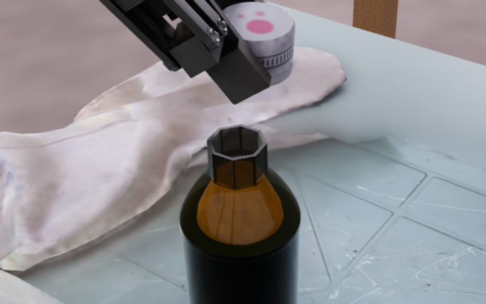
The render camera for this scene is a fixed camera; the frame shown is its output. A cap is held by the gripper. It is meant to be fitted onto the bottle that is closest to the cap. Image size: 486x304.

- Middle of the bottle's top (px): (236, 141)
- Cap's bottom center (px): (252, 65)
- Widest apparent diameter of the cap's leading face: 80 px
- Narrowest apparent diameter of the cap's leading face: 44 px
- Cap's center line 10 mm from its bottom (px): (253, 41)
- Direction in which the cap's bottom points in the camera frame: [-0.04, 0.78, 0.63]
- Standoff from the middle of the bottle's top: 36 mm
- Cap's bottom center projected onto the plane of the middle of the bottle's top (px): (254, 145)
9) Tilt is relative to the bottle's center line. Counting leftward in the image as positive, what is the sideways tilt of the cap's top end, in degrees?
-4°
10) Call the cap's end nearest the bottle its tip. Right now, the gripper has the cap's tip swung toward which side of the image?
Left
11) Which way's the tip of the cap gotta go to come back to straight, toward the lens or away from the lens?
Toward
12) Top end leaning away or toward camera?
toward
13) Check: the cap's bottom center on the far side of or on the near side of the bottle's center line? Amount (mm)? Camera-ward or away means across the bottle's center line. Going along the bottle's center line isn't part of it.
3 mm to the near side
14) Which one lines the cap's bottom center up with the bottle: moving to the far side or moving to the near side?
Far side
